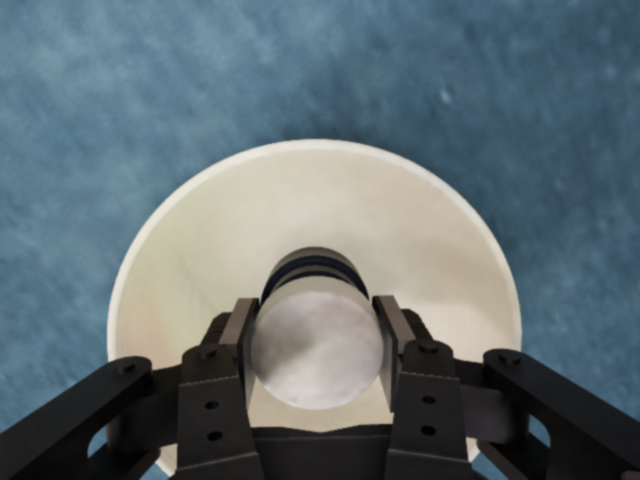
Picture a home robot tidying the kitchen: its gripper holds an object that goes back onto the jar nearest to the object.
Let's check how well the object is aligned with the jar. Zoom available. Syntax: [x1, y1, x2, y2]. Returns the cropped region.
[210, 210, 410, 410]
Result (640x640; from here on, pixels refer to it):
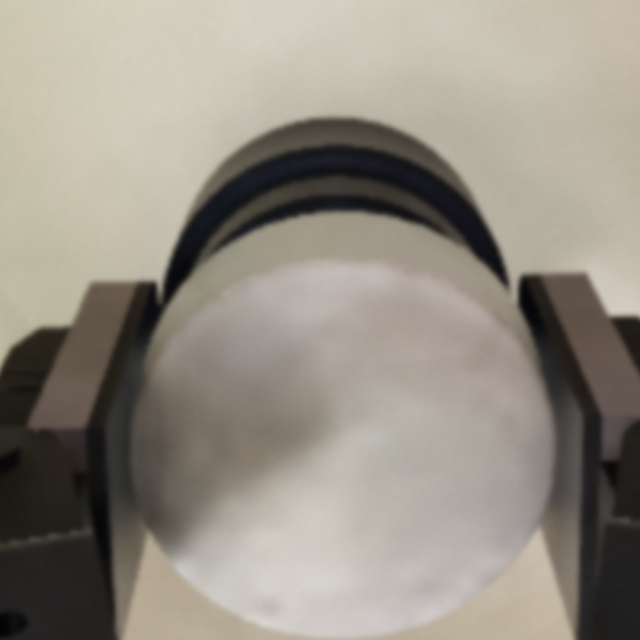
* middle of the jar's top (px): (338, 359)
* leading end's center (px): (342, 394)
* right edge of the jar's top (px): (501, 350)
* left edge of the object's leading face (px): (143, 403)
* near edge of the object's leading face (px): (333, 209)
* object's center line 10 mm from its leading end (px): (344, 446)
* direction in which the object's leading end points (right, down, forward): [-0.03, -0.29, 0.96]
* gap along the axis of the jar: 0.56 cm
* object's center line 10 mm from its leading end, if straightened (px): (344, 434)
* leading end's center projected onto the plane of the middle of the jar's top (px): (341, 373)

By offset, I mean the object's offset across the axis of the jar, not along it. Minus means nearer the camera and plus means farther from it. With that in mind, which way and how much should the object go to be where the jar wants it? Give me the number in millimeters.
-1.6 mm

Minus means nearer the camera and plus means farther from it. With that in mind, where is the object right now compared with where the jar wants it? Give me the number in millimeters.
+1.6 mm

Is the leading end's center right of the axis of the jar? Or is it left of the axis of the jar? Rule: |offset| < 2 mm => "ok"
ok

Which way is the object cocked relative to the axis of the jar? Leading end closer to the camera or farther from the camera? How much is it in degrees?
closer, 6.9°
